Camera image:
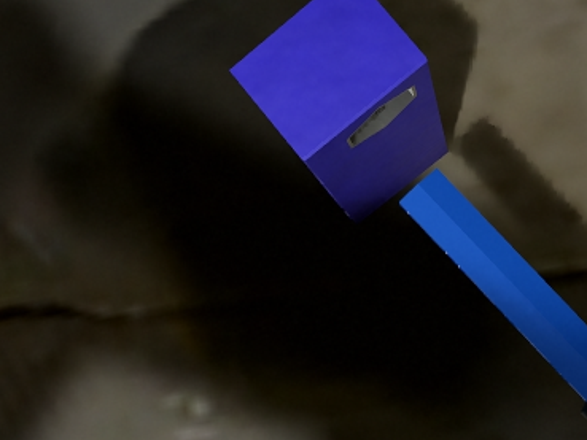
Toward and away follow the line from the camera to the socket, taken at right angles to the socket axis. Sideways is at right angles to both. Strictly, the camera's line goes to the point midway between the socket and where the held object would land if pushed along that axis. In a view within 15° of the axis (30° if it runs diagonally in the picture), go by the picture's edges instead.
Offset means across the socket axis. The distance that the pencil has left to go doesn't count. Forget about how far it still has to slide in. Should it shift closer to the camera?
No
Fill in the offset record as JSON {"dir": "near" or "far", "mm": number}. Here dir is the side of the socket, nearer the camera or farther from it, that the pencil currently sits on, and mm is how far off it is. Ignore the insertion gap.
{"dir": "near", "mm": 4}
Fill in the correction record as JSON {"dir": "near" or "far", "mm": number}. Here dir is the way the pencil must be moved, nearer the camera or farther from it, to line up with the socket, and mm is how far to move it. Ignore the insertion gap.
{"dir": "far", "mm": 4}
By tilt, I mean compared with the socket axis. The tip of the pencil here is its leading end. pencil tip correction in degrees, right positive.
3.5
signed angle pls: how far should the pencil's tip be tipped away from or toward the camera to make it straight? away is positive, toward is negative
+4.8°
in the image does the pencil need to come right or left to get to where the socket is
right
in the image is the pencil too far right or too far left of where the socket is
too far left
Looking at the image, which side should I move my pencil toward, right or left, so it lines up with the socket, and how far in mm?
Right, 3 mm
